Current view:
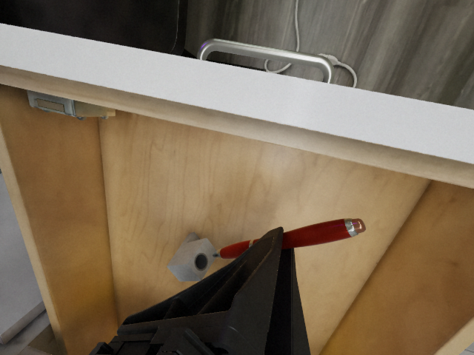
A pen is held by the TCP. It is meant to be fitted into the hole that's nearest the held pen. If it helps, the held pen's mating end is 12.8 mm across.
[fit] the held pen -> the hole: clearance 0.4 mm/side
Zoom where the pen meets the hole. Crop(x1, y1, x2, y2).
crop(170, 190, 270, 290)
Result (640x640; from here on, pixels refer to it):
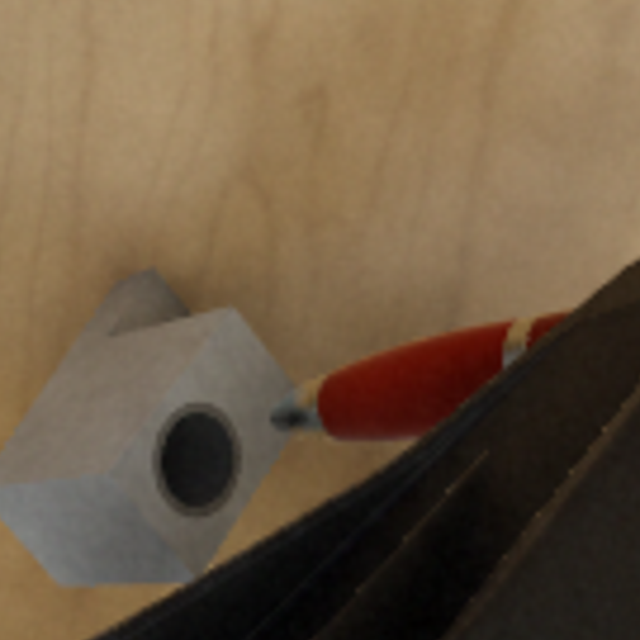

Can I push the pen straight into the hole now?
Not yet. Move the pen 4.2 mm toward the bottom of the picture and 9.1 mm nearer to the camera. Then push it straight in.
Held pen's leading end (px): (278,418)
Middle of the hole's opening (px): (198,459)
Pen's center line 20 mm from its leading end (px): (364,401)
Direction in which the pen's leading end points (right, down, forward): [-0.71, 0.38, 0.59]
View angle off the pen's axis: 39 deg
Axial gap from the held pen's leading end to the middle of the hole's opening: 9.2 mm
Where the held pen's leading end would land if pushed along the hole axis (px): (243,423)
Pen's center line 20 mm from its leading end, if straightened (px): (364,405)
